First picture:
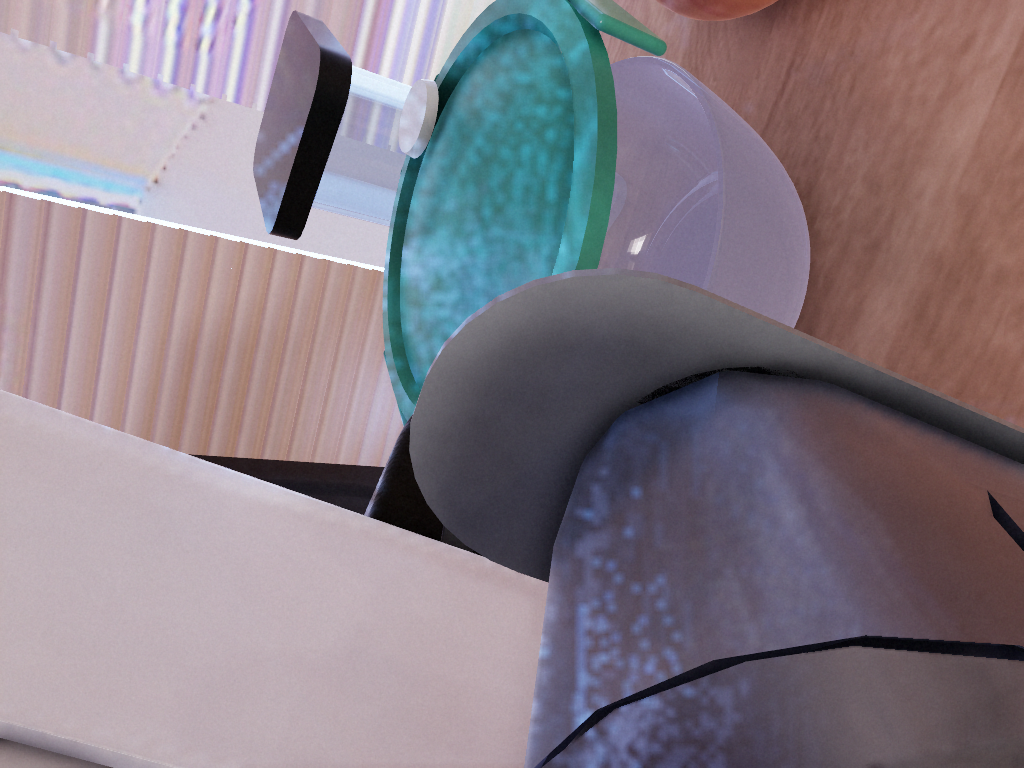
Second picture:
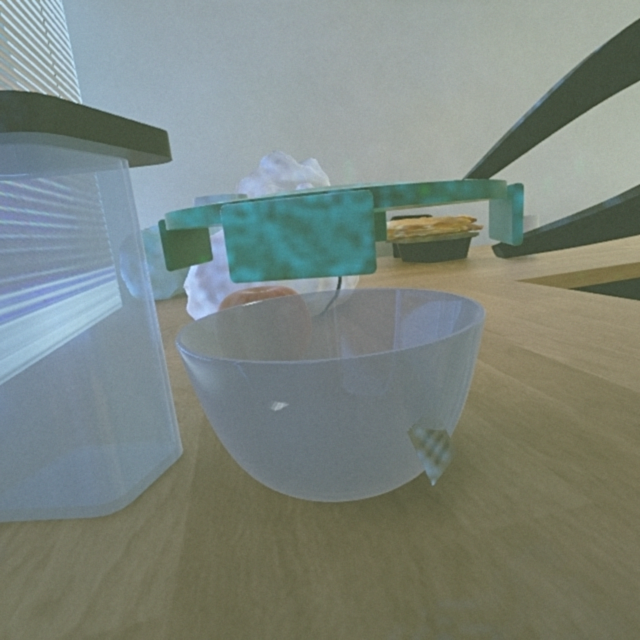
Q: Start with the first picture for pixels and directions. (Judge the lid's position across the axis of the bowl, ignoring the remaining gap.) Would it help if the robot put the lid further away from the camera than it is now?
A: Yes
